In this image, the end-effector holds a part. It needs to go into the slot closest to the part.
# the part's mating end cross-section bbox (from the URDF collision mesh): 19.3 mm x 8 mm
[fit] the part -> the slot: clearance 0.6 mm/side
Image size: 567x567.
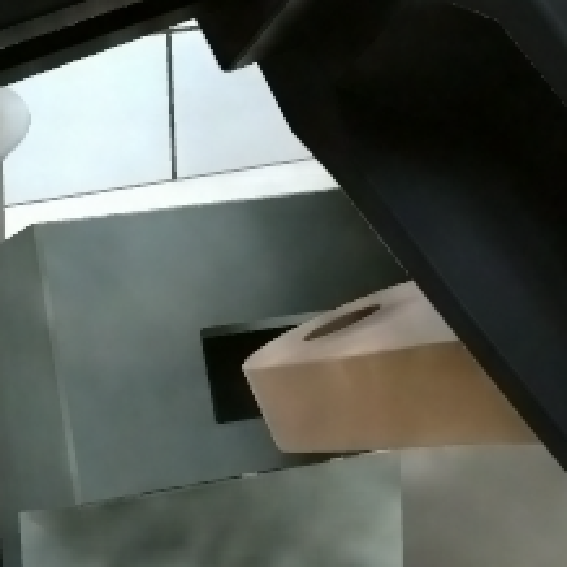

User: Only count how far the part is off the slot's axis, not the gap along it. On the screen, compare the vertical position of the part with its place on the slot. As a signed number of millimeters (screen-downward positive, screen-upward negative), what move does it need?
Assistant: -0.7 mm
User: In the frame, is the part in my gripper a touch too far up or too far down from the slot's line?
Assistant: down
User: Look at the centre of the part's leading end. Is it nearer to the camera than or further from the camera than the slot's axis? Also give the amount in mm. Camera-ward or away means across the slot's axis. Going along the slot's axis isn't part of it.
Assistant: Nearer, 3.9 mm
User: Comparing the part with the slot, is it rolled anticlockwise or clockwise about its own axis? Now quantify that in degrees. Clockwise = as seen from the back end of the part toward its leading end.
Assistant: Anticlockwise, 17°
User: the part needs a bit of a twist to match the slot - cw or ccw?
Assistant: cw
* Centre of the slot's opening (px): [303, 361]
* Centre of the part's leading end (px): [312, 367]
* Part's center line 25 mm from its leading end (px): [450, 356]
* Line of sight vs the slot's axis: 26°
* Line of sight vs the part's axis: 26°
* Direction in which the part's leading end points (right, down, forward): [-0.34, 0.20, 0.92]
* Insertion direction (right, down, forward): [-0.33, 0.27, 0.91]
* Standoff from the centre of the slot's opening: 9.7 mm
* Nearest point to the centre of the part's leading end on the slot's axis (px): [346, 350]
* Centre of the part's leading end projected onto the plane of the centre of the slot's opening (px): [269, 377]
